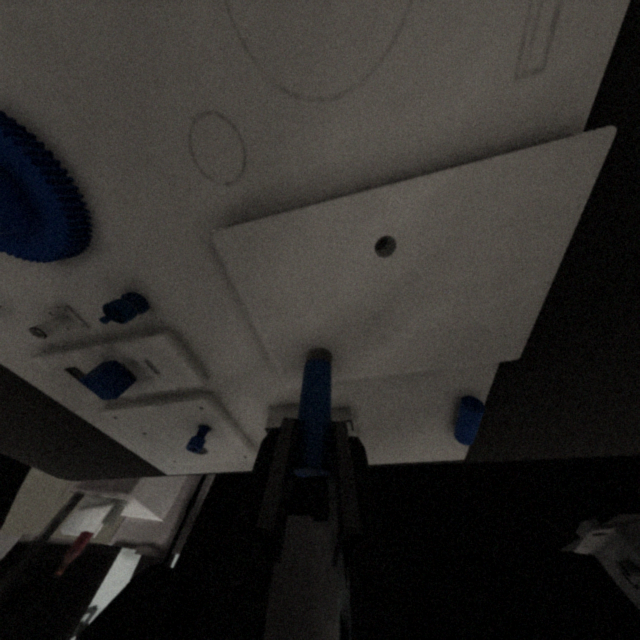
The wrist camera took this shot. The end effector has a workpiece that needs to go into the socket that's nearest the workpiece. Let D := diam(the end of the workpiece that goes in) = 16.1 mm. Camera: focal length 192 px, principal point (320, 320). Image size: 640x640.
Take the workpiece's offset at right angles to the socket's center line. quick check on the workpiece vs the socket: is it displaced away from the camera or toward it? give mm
toward the camera, 2.1 mm
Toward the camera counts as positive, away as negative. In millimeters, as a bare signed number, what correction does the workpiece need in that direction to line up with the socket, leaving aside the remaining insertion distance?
-2.1
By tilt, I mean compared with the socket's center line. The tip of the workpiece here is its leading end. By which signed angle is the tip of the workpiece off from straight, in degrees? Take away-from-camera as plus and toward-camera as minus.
-10°
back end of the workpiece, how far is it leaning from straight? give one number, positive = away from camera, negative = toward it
+10°
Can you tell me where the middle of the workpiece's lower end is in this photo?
(317, 365)
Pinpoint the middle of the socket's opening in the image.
(319, 358)
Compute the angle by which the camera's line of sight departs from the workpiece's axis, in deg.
56
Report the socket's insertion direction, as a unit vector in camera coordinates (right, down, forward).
[0.04, -0.53, 0.85]
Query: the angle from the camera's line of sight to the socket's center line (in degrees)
43
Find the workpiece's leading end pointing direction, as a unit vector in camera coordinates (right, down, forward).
[0.04, -0.67, 0.74]
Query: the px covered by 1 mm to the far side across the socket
1.2
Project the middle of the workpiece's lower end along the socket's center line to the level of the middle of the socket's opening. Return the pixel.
(318, 355)
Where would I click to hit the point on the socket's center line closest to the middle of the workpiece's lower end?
(318, 368)
